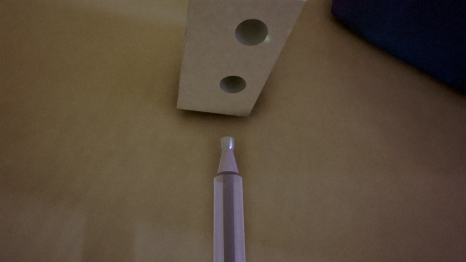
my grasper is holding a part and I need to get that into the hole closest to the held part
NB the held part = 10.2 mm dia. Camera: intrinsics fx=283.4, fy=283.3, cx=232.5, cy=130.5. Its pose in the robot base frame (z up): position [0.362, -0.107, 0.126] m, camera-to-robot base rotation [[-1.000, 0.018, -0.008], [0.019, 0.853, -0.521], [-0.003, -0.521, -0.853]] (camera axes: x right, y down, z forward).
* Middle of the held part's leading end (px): (227, 139)
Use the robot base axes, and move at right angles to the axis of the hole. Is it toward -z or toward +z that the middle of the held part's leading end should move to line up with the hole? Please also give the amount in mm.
2.8 mm -z
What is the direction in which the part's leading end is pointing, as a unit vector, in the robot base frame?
[0.01, -1.00, 0.06]
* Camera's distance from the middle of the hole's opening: 13.1 cm
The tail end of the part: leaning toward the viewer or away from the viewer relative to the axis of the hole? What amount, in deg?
3° away
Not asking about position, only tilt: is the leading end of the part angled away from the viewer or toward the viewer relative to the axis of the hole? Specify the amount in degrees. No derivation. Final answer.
3° toward
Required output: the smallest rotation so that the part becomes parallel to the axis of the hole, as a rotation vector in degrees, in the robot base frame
[3, 0, 0]
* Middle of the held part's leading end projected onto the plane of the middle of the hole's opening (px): (226, 80)
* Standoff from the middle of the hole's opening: 30.3 mm
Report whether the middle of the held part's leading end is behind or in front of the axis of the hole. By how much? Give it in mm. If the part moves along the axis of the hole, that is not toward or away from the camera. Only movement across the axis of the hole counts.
2.8 mm in front
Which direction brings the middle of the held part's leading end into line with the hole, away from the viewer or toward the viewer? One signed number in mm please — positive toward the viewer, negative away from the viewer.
-2.8
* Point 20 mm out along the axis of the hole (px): (233, 121)
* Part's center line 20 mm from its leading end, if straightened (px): (227, 188)
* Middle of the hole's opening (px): (232, 84)
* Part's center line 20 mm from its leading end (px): (228, 189)
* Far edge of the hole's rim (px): (232, 93)
